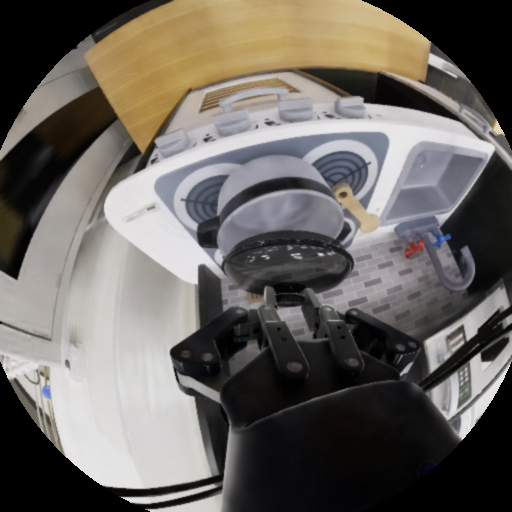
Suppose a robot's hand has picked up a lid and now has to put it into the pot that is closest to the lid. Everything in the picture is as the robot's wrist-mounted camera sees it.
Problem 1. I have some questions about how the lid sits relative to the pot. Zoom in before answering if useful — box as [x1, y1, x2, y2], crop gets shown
[130, 130, 390, 390]
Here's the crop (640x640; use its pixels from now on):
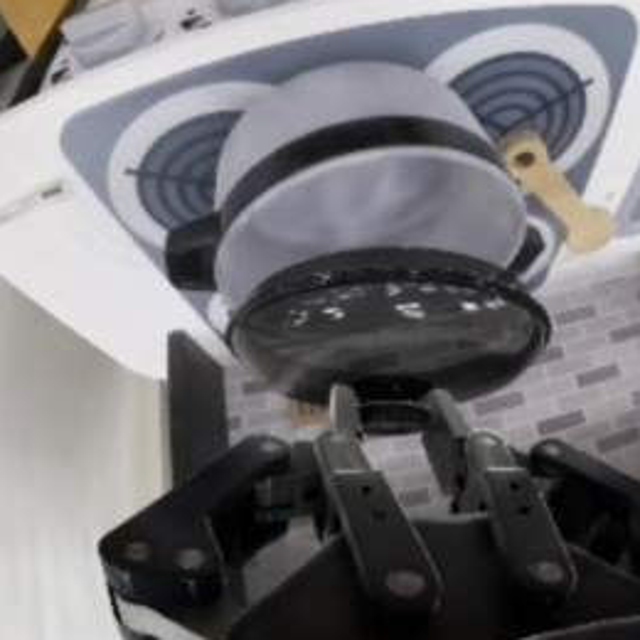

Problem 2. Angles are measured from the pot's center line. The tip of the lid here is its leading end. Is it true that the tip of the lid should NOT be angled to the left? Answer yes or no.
no

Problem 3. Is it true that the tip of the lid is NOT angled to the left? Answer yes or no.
yes

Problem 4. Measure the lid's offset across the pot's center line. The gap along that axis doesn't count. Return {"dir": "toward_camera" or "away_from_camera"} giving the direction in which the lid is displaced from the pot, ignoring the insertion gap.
{"dir": "away_from_camera"}

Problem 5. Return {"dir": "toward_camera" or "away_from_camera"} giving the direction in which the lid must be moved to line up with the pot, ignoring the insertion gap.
{"dir": "toward_camera"}
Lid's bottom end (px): [388, 327]
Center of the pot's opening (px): [377, 269]
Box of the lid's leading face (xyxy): [243, 245, 532, 373]
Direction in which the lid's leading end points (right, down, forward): [0.05, -0.90, 0.44]
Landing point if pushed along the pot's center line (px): [376, 278]
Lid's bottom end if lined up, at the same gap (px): [390, 319]
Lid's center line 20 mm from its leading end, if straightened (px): [399, 376]
